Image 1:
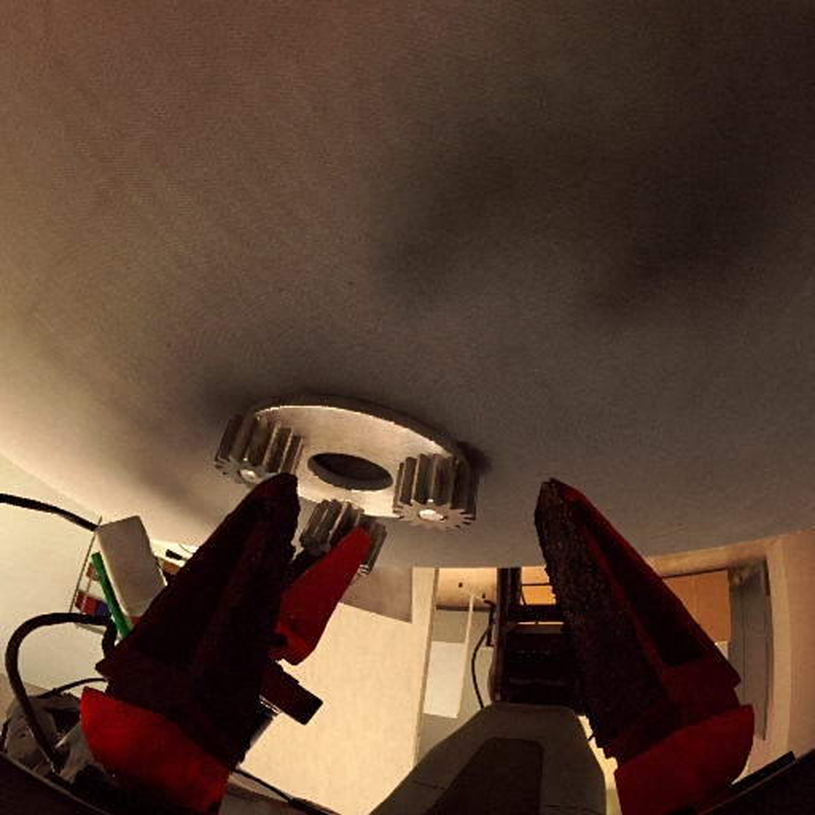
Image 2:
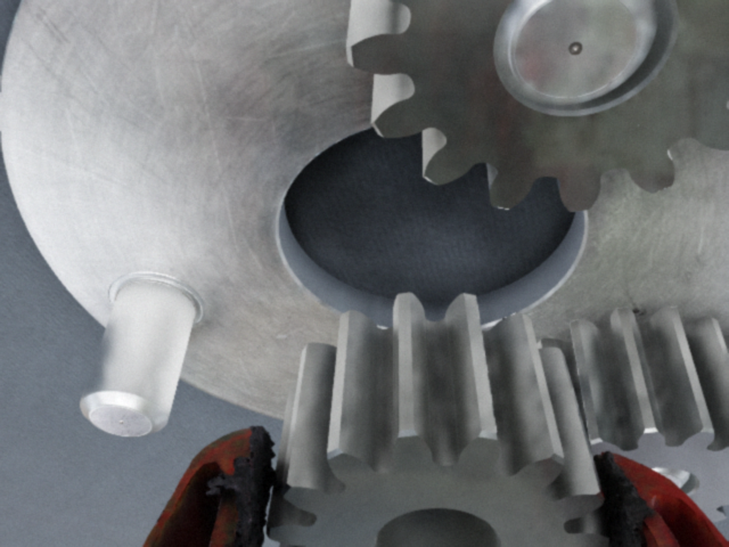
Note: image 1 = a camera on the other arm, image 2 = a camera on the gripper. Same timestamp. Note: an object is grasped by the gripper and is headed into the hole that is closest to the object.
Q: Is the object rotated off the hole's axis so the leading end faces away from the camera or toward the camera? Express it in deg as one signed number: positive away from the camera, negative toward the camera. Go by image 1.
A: +5

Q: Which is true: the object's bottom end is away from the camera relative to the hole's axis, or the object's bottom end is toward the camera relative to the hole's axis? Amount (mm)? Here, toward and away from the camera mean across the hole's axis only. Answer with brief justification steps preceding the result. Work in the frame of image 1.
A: Image 1: leading end at (352, 519), hole at (349, 474)
Image 2: leading end at (429, 400), hole at (428, 243)
Let g be the gap along the axis, d the offset away from image 1's camera, and s the offset to the right in image 1
s ≈ 7.2 mm
In image 1 it looks 24.5 mm out along the axis: 0.92 g + 0.39 d - 0.01 s = 24.5
In image 2 it looks -0.3 mm across the axis (right is positive): -0.98 d + 0.22 s = -0.3
Solving: g = 25.9 mm, d = 1.9 mm
Answer: Away, 1.9 mm

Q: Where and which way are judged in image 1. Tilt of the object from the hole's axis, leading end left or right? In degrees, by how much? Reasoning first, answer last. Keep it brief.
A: Leading end at (352, 519)
10 mm back along its center line: (345, 534)
If it were straight, that would be at (348, 536)
The difference has a component of 3.9 px left
At about 1.82 px/mm, that's 3.9 / 1.82 = 2.1 mm
Its tail end leans asin(2.1 / 10) = 12° that way, so its leading end points right
Answer: Right, 12°
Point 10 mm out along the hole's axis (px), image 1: (345, 489)
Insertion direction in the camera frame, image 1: [0.15, -0.82, 0.55]
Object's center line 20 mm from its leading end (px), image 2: (435, 512)
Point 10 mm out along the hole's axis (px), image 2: (429, 289)
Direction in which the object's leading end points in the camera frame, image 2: [0.03, -0.58, 0.81]
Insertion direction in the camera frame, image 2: [0.05, -0.75, 0.66]
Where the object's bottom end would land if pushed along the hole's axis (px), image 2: (427, 272)
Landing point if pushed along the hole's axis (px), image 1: (361, 478)

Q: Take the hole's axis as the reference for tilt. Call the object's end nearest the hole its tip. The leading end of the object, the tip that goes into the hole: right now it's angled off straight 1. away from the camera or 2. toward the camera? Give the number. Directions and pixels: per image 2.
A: 1

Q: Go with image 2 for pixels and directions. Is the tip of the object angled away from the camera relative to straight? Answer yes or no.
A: yes

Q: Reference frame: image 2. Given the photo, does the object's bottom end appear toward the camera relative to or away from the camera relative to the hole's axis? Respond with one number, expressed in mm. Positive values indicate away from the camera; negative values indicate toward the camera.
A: +7.5

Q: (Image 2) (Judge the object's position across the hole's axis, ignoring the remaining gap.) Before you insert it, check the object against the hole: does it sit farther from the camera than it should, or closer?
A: Farther
